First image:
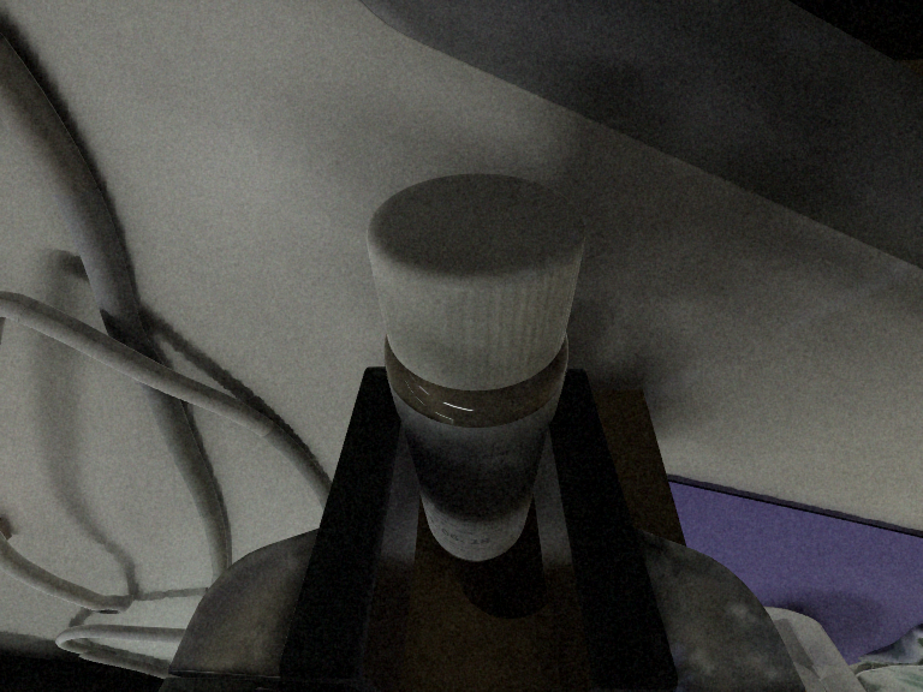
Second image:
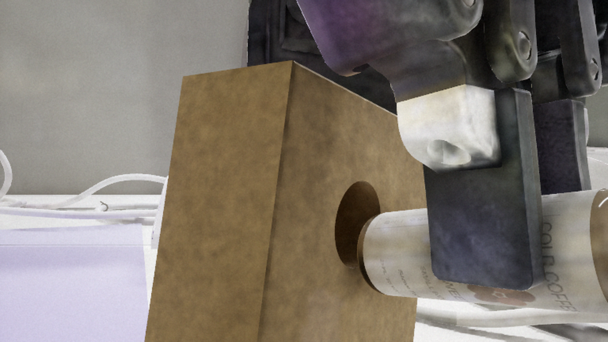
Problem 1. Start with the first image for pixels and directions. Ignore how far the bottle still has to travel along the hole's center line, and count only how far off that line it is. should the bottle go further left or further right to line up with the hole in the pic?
further right
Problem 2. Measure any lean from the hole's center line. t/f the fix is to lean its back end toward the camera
false
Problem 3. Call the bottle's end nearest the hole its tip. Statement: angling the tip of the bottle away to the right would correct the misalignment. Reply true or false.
true
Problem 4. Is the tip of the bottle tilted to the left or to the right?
The tip is tilted to the left.
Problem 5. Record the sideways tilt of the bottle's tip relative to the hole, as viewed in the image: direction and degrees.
Left, 8°
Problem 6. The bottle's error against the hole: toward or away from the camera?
Away
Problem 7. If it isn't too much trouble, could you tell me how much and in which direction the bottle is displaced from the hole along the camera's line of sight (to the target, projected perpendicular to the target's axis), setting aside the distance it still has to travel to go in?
10.8 mm away from the camera
